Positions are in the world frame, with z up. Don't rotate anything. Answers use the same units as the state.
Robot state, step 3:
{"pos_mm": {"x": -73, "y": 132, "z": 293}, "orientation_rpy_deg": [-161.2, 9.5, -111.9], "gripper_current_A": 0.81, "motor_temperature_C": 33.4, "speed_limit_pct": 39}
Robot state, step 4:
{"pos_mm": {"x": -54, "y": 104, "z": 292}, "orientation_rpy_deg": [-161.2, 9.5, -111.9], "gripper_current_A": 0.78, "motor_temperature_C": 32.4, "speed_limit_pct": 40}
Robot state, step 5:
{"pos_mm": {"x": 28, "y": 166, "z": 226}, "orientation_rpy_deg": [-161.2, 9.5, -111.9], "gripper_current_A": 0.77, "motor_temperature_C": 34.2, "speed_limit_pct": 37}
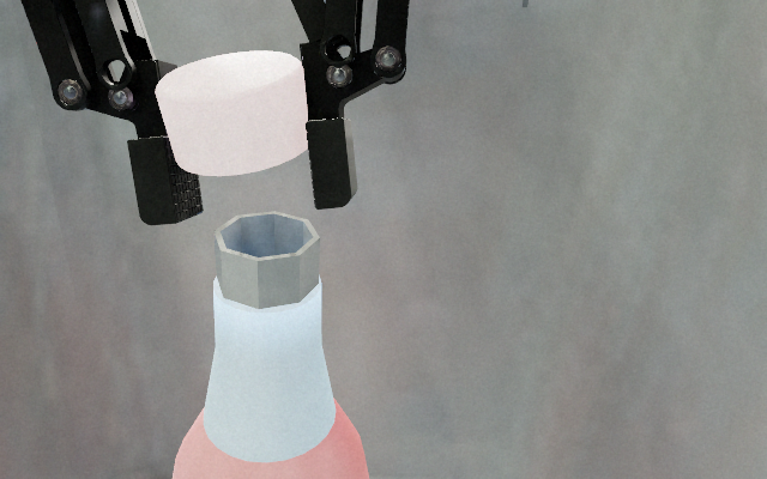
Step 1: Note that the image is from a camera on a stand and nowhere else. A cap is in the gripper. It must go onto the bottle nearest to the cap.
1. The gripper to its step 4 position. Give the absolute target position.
{"x": -54, "y": 104, "z": 292}
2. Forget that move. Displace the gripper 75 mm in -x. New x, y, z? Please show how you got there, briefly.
Now at {"x": 28, "y": 166, "z": 226}
Move by {"x": -75, "y": 0, "z": 0}
x: 28 - 75 = -47
y: 166 + 0 = 166
z: 226 + 0 = 226
Answer: {"x": -47, "y": 166, "z": 226}
